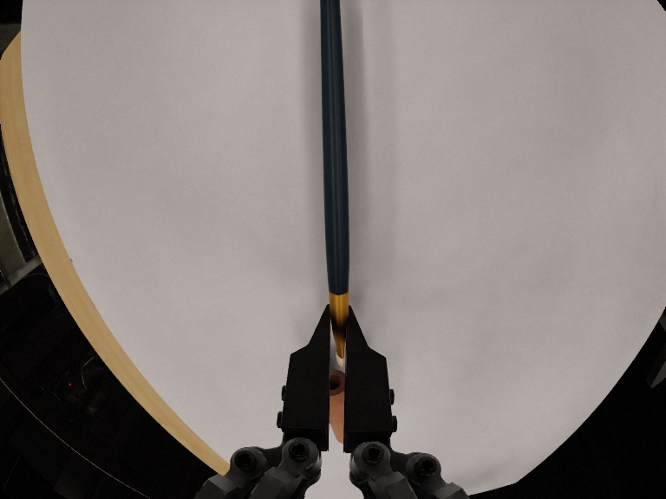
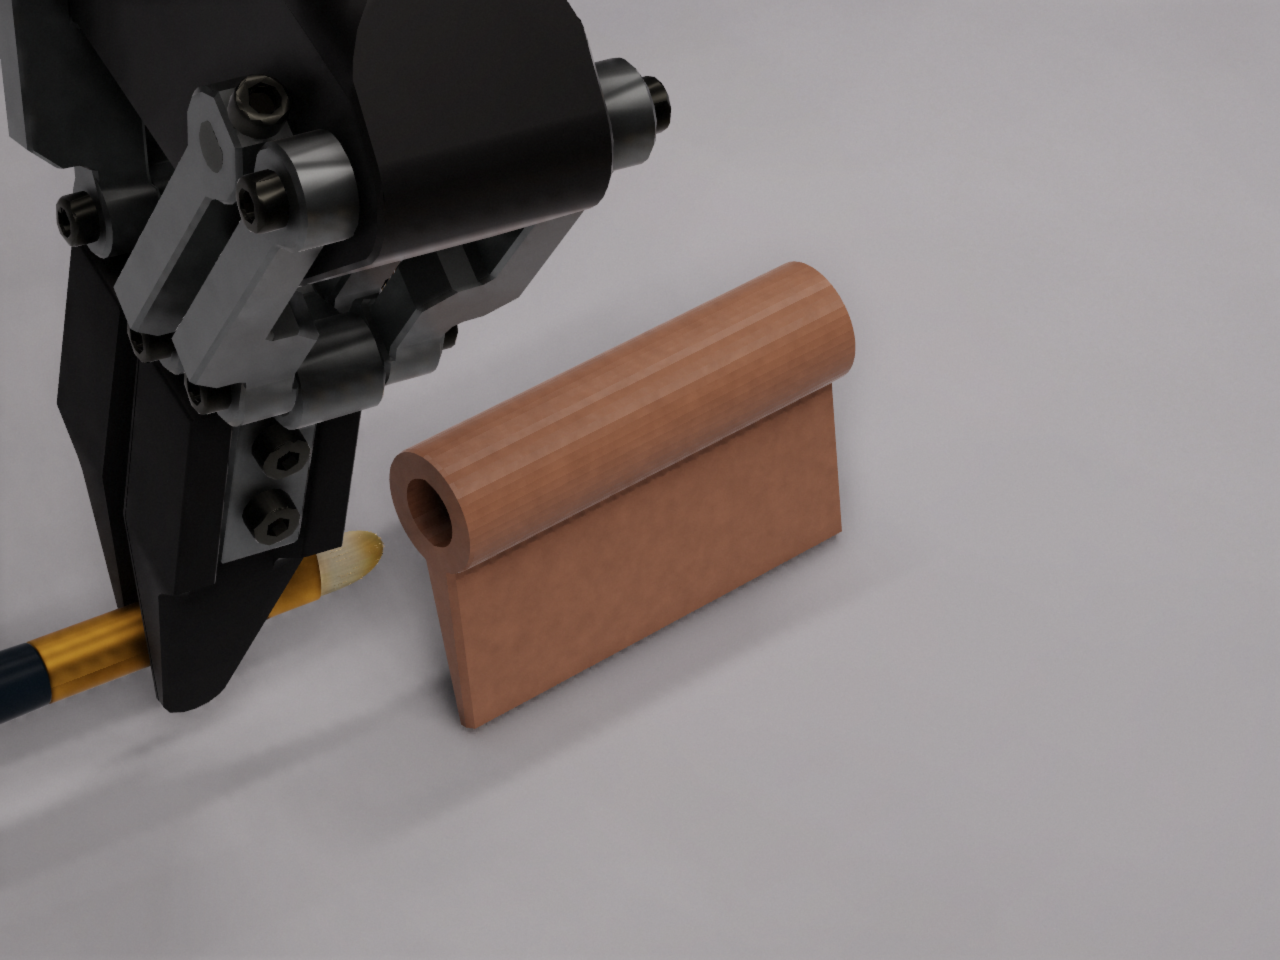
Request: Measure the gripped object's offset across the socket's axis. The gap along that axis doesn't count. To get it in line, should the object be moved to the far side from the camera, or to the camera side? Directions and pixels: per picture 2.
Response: To the camera side, 8.8 mm.
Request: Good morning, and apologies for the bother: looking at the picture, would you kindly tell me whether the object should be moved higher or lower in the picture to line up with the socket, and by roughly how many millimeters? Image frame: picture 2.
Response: Higher, by 0.9 mm
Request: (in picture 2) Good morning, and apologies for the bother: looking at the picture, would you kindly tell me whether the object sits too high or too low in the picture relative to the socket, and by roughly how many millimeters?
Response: Too low, by 0.9 mm
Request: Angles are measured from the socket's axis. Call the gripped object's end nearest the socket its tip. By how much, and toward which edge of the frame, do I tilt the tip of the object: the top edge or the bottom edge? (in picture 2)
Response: 5.9° toward the top edge
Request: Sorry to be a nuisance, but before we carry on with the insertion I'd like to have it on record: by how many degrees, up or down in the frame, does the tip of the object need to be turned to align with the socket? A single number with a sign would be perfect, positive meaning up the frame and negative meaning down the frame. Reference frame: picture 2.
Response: +5.9°
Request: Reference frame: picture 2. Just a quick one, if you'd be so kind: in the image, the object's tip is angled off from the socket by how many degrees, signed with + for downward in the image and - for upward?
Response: +5.9°
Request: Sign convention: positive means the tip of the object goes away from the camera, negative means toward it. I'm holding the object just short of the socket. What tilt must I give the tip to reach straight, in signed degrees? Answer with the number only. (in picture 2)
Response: 4.9
